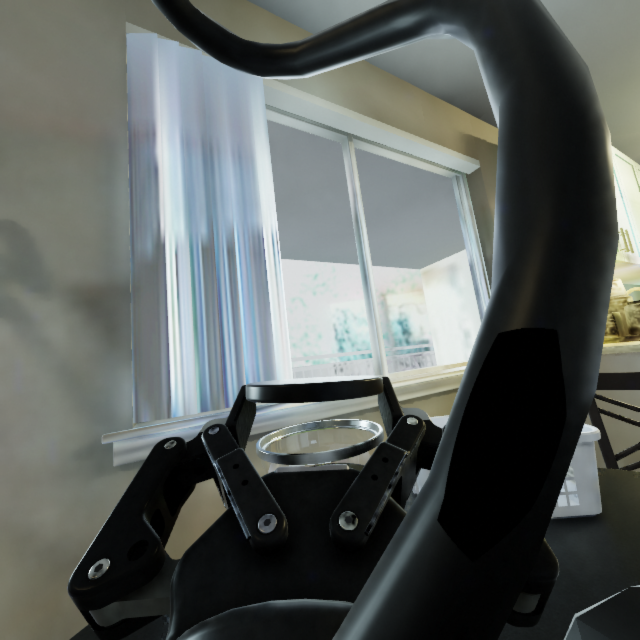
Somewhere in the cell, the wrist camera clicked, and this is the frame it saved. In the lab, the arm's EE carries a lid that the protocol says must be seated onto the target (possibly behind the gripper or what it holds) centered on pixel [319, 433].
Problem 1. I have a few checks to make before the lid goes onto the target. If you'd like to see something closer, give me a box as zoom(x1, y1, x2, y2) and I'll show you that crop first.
zoom(190, 320, 430, 560)
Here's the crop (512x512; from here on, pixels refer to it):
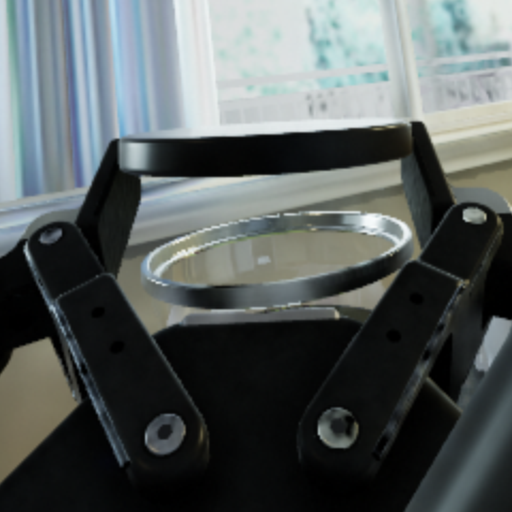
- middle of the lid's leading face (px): (267, 159)
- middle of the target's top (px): (276, 241)
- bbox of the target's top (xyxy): [142, 211, 412, 286]
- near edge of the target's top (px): (281, 283)
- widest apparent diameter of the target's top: 272 px
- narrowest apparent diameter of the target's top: 68 px
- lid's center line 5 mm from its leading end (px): (266, 141)
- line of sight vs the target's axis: 77°
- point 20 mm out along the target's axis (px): (268, 169)
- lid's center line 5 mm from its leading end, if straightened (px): (265, 141)
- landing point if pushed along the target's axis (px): (277, 244)

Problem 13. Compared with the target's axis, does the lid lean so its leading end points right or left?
left

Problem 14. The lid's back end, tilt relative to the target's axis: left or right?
right

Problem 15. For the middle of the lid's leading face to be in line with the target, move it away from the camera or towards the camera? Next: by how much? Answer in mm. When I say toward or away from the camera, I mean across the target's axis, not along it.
Can't tell exactly from this view: somewhere between 6.0 mm towards and 5.0 mm away. I'd look again from closer, or from another side.

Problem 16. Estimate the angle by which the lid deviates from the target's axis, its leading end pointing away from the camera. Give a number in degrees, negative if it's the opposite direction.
-1
